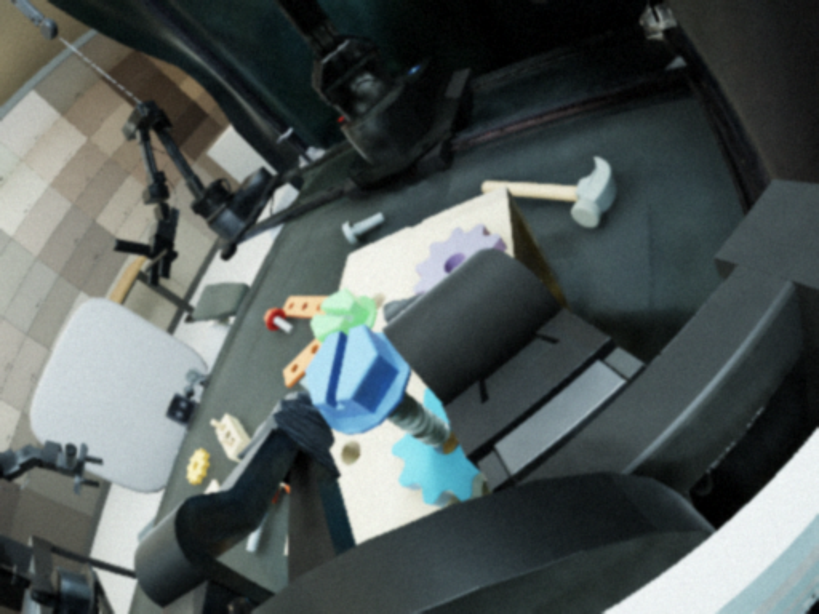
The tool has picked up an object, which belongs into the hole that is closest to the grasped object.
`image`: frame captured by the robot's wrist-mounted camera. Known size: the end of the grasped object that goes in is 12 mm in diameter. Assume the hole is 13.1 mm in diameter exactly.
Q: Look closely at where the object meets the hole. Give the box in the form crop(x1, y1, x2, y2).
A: crop(330, 340, 490, 500)
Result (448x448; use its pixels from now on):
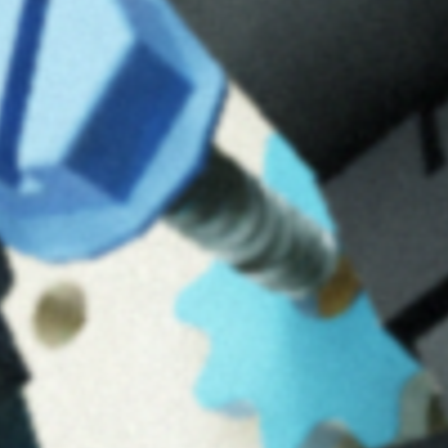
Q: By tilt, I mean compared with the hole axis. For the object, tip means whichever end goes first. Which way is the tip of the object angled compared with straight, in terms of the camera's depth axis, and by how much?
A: Away from the camera, 2.0°
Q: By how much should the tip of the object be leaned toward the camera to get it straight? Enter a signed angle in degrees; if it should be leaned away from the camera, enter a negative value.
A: 2.0°
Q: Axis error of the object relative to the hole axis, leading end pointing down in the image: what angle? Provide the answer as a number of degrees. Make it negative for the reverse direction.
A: 2.9
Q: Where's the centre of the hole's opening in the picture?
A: (327, 274)
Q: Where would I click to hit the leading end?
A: (306, 262)
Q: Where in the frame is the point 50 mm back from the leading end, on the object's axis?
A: (83, 102)
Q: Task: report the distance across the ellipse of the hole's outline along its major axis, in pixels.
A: 93 px
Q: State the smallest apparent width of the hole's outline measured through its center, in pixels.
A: 76 px
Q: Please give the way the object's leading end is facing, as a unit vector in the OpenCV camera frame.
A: [0.52, 0.56, 0.65]
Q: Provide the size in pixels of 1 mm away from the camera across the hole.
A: 5.7
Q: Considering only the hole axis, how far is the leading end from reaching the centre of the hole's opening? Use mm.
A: 6 mm
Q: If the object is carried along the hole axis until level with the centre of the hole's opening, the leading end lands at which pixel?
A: (327, 274)
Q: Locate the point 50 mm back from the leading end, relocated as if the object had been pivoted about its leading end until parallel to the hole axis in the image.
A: (61, 117)
